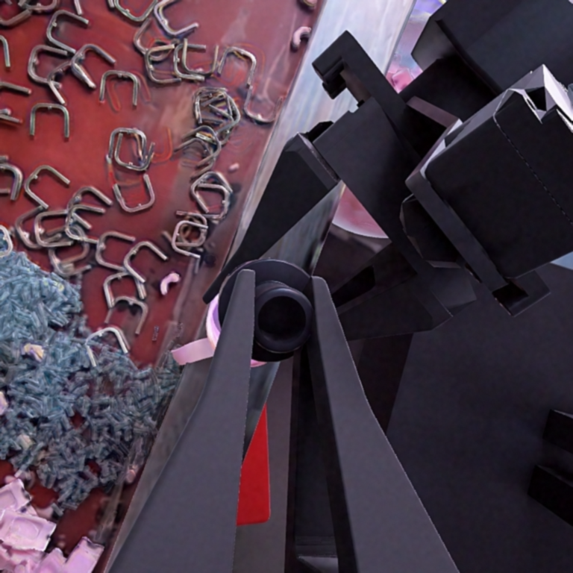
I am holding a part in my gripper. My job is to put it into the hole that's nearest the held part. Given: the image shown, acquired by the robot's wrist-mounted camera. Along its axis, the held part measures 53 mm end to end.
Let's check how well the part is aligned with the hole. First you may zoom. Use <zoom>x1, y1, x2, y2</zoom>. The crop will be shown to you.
<zoom>140, 210, 340, 410</zoom>
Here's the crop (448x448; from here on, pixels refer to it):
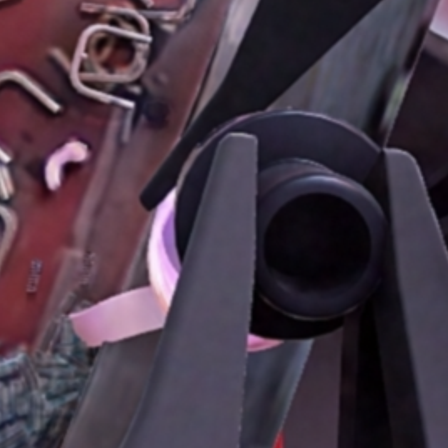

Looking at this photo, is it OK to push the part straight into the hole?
No. Shift the part 2 mm to the left and 10 mm toward the bottom of the picture. Then push it straight in.

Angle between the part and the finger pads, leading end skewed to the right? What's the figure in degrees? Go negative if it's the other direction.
0
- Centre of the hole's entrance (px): [243, 258]
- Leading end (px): [269, 205]
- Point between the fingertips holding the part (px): [310, 163]
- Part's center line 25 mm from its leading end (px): [287, 221]
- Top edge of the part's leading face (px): [269, 111]
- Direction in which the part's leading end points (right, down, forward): [-0.14, -0.04, 0.99]

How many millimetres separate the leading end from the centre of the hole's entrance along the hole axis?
Unclear from nearly end-on: about 16 to 34 mm. A look from the side would settle it.
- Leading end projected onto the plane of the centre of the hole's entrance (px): [258, 199]
